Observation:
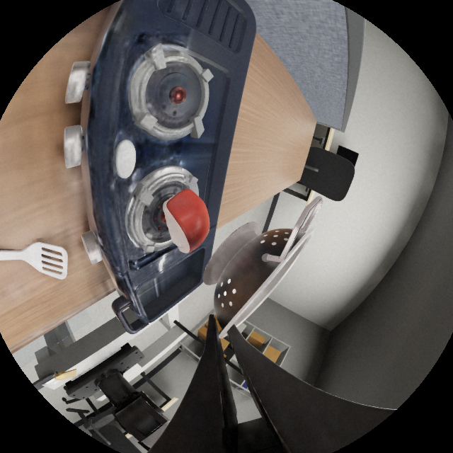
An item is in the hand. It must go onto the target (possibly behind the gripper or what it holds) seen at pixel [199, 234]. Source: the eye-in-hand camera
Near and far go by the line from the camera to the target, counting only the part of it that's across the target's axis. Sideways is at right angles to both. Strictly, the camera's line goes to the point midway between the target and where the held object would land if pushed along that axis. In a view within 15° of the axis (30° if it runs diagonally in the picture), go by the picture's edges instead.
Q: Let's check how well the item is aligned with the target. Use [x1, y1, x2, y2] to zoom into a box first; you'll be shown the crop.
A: [170, 190, 300, 320]
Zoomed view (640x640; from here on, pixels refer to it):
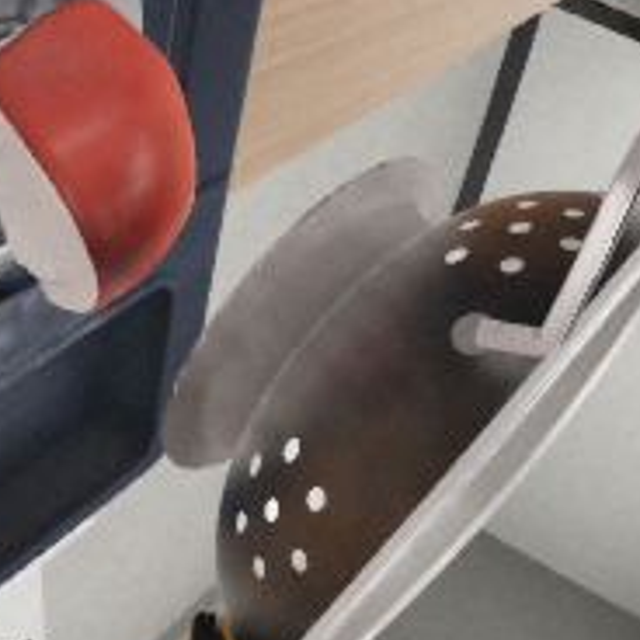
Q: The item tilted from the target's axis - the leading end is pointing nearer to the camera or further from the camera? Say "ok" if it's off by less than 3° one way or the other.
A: ok
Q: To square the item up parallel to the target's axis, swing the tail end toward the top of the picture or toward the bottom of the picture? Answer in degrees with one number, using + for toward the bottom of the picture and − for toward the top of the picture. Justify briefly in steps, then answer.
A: Leading end at (309, 320)
30 mm back along its center line: (457, 446)
If it were straight, that would be at (478, 418)
The difference has a component of 34.0 px toward the bottom of the picture
At about 6.93 px/mm, that's 34.0 / 6.93 = 4.9 mm
Its tail end leans asin(4.9 / 30) = 9° that way, so its leading end points toward the top of the picture
So: -9
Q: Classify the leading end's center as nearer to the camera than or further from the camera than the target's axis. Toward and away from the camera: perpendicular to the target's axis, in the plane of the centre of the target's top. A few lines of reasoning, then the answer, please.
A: Leading end at (309, 320), target at (145, 220)
Gap along the axis ≈ 29.6 mm
Pushed straight on, it lands at (166, 233)
Its miss has a component of 24.8 px further from the camera
Scale that way ≈ 3.07 px/mm
Offset = 24.8 / 3.07 = 8.1 mm
So: further
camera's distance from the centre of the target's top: 13.6 cm
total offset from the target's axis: 8.1 mm
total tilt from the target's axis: 10°
